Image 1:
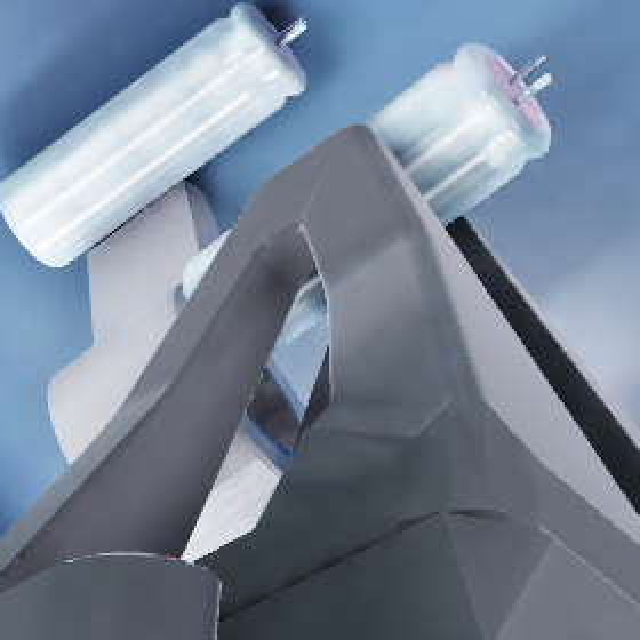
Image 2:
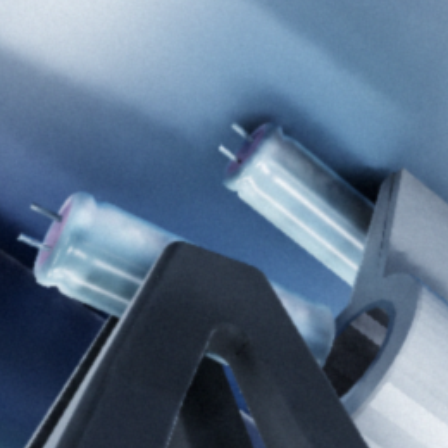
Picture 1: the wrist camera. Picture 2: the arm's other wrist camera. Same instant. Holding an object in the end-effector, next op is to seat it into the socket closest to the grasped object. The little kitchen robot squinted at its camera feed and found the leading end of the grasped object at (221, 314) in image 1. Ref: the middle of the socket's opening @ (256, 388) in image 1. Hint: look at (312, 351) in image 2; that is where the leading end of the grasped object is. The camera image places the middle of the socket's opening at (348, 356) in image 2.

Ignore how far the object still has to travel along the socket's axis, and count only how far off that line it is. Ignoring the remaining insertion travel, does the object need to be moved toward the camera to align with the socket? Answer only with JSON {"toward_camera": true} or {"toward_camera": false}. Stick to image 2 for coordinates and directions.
{"toward_camera": true}
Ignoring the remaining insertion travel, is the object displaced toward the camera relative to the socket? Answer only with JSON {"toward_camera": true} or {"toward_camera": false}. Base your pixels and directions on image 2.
{"toward_camera": false}
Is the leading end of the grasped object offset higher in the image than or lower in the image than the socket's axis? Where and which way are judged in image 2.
Lower
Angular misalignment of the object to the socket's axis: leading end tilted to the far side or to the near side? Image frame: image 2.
Far side
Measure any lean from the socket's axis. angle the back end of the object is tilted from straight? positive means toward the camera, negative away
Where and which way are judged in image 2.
+3°
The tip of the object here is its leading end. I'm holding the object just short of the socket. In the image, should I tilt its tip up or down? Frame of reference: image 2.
Down
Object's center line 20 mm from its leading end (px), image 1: (359, 209)
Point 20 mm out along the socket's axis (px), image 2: (236, 273)
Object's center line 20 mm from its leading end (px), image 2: (191, 296)
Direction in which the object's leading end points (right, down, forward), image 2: [0.82, 0.43, 0.37]
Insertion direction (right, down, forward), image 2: [0.74, 0.60, 0.30]
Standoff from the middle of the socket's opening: 1.7 mm
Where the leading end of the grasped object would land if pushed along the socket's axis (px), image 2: (321, 357)
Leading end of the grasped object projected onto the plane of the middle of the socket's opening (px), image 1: (209, 323)
